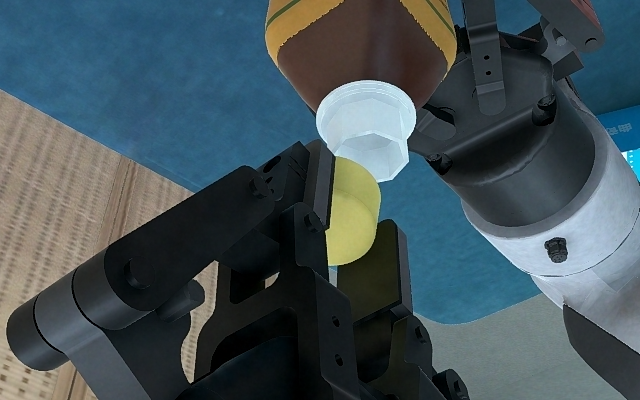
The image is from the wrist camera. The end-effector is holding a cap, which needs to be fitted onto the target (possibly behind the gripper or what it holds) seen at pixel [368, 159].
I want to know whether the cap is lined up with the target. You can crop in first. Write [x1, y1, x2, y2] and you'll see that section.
[210, 60, 470, 320]
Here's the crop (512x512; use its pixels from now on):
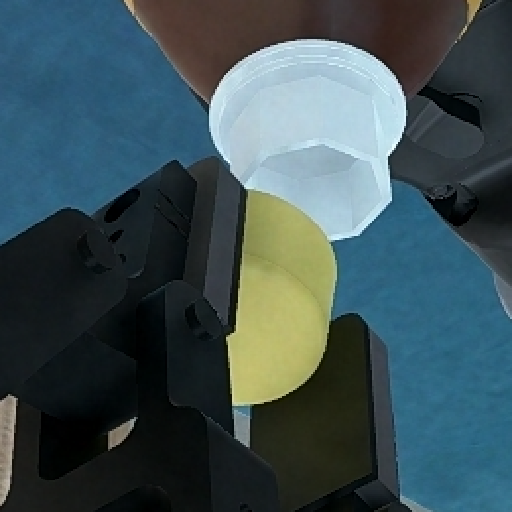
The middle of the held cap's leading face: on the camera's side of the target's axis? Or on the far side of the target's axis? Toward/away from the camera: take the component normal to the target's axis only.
far side
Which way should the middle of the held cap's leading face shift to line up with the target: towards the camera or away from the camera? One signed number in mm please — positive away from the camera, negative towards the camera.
-9.2
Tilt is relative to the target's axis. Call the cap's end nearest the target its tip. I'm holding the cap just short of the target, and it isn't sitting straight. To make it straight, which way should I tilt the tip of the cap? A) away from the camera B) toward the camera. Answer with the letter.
B
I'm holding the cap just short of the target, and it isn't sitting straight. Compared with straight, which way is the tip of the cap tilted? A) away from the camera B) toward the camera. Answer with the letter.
A
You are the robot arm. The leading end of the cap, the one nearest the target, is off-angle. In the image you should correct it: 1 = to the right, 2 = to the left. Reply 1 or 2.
2
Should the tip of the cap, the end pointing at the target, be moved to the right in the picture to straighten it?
No
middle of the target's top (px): (311, 195)
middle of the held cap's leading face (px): (240, 265)
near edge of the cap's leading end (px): (239, 187)
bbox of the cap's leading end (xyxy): [146, 187, 336, 337]
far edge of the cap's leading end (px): (242, 337)
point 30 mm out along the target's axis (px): (320, 347)
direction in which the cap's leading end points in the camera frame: [0.15, -0.62, 0.77]
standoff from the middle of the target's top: 6.4 mm
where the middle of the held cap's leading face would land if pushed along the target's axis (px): (240, 235)
